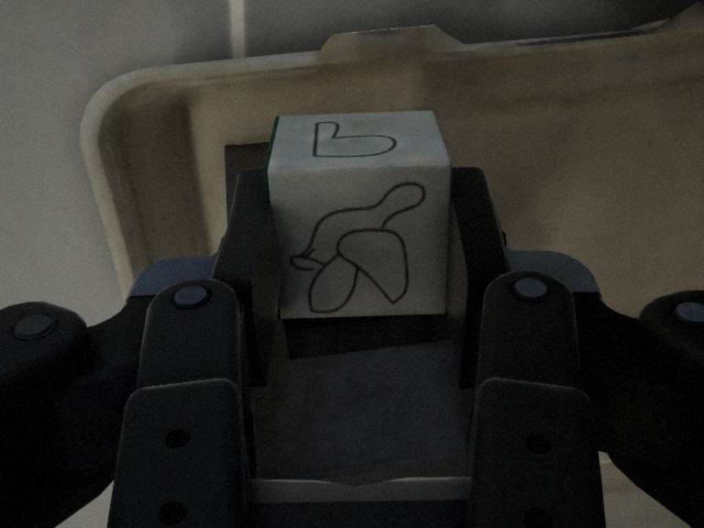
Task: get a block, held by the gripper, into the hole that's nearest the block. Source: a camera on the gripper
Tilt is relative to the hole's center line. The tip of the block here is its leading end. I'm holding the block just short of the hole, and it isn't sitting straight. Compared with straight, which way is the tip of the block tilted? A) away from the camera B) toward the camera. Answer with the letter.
B

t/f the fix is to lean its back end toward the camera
true

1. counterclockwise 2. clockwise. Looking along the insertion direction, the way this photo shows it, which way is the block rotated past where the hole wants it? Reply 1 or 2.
2

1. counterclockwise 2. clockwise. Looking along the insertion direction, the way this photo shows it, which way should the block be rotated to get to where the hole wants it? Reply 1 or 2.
1

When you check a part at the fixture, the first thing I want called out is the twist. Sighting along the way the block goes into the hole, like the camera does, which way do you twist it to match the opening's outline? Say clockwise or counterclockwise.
counterclockwise
